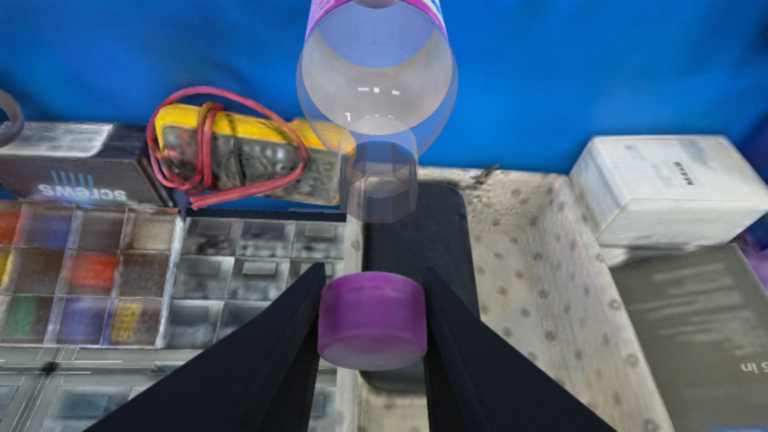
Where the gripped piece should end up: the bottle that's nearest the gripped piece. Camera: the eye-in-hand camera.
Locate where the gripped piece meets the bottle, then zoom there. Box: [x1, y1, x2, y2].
[250, 90, 540, 380]
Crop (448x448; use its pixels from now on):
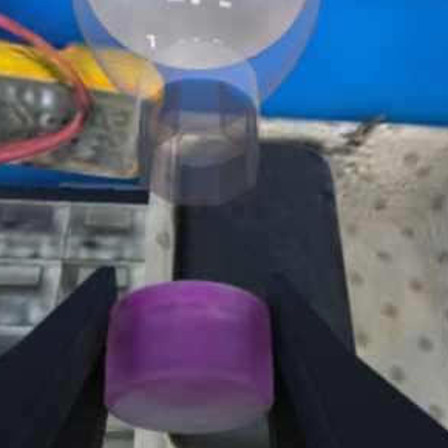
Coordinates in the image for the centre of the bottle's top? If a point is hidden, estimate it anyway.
[198, 170]
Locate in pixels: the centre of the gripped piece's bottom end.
[189, 319]
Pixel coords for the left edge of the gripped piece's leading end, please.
[109, 319]
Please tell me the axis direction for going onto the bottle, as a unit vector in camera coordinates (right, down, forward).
[-0.02, -0.80, 0.60]
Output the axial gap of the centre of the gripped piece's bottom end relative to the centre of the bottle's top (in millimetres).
24.5 mm
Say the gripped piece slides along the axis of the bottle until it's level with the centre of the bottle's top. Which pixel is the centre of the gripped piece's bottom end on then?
[189, 213]
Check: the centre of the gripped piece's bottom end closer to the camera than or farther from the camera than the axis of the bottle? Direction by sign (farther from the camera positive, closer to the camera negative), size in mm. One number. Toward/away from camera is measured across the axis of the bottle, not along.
14.4
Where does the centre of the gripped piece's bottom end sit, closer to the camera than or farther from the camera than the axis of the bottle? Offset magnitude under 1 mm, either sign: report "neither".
Farther
